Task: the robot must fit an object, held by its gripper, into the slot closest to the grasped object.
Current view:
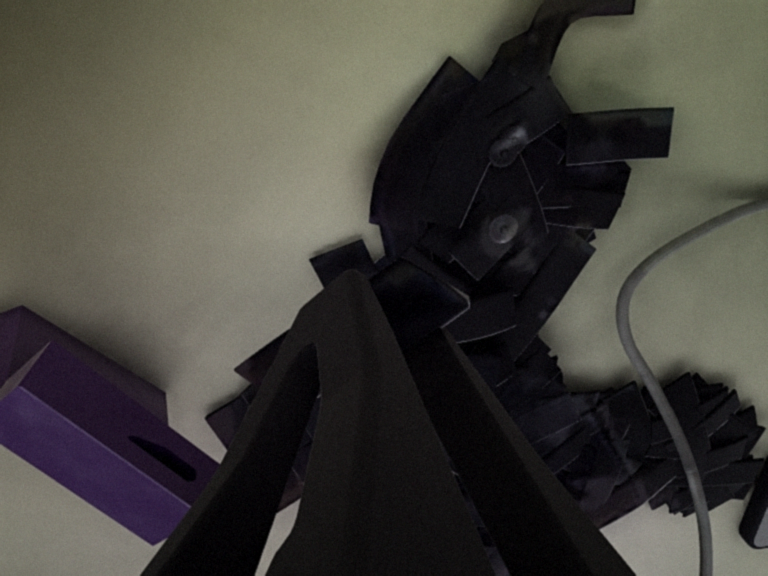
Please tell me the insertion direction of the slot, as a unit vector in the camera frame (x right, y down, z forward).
[-0.71, 0.48, 0.51]
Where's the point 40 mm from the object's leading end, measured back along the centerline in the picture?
(410,304)
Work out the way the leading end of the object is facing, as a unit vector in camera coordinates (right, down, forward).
[-0.70, 0.44, 0.56]
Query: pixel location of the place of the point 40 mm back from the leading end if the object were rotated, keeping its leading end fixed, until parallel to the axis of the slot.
(412,294)
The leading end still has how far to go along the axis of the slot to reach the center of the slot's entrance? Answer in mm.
31 mm
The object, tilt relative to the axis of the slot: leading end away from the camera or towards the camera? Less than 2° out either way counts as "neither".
away
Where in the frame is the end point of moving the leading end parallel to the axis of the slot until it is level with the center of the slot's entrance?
(173,450)
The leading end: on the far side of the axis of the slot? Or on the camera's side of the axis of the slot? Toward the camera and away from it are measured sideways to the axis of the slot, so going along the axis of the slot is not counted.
far side
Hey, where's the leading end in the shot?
(264,391)
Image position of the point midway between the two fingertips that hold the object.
(372,314)
